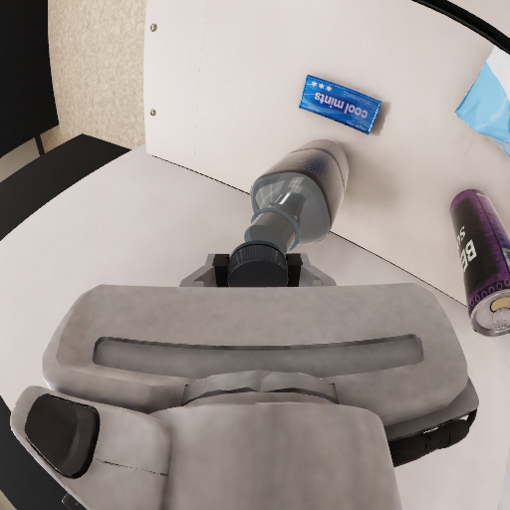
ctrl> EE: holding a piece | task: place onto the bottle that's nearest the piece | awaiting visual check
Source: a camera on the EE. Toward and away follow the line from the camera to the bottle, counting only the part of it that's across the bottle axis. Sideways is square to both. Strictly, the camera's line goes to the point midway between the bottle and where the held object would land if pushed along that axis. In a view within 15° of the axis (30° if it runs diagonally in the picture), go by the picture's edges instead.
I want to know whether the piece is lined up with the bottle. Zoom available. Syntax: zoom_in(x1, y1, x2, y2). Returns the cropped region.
zoom_in(210, 200, 310, 300)
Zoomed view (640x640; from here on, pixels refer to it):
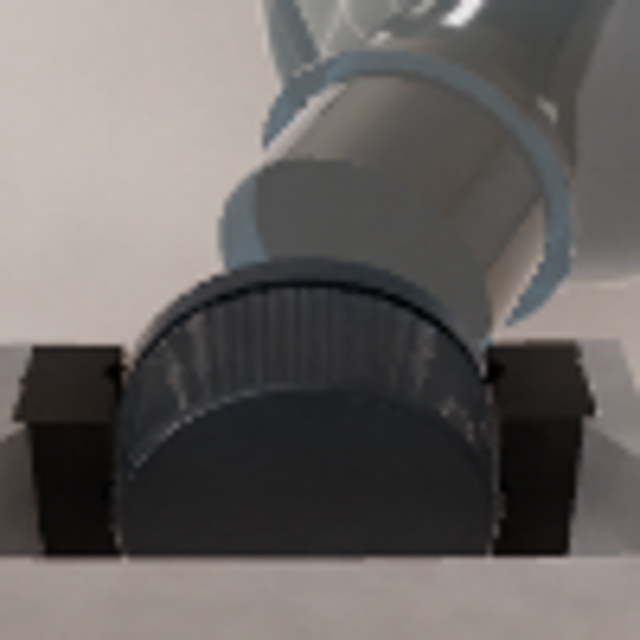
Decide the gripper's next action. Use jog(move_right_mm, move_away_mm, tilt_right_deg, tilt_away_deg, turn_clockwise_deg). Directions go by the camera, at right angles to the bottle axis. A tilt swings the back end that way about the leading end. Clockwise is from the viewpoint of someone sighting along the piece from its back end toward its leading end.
jog(-3.5, -6.6, -22, 16, 0)
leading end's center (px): (305, 406)
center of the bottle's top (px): (351, 284)
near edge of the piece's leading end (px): (379, 268)
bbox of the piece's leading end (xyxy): [121, 257, 488, 535]
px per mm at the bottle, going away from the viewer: 6.3
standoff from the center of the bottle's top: 12.1 mm
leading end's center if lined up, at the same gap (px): (300, 354)
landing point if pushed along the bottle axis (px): (354, 336)
